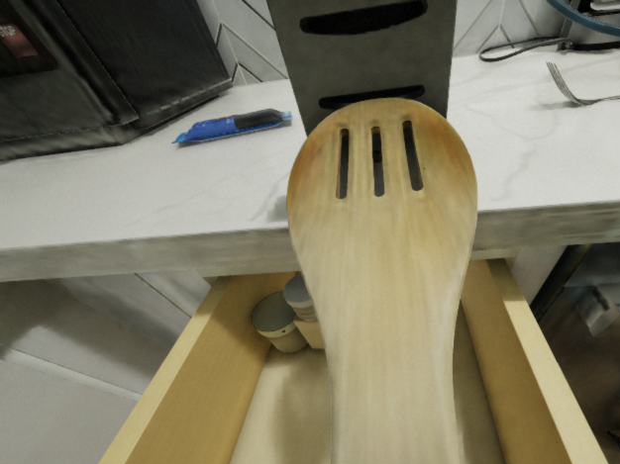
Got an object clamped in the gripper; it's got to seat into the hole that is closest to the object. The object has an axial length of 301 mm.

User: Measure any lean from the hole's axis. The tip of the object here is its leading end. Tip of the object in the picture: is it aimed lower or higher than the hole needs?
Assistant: higher

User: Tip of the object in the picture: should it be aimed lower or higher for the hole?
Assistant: lower

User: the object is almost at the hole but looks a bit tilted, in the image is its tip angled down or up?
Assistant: its tip is angled up.

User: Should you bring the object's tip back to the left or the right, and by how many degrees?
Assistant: The right, 3°

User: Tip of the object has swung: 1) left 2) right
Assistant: 1

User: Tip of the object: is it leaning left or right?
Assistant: Left.

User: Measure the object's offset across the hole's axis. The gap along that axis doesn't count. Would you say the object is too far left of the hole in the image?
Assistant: No

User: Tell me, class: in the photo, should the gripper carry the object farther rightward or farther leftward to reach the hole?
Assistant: It should carry it farther leftward.

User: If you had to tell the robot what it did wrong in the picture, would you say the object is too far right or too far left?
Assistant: I'd say it's too far right.
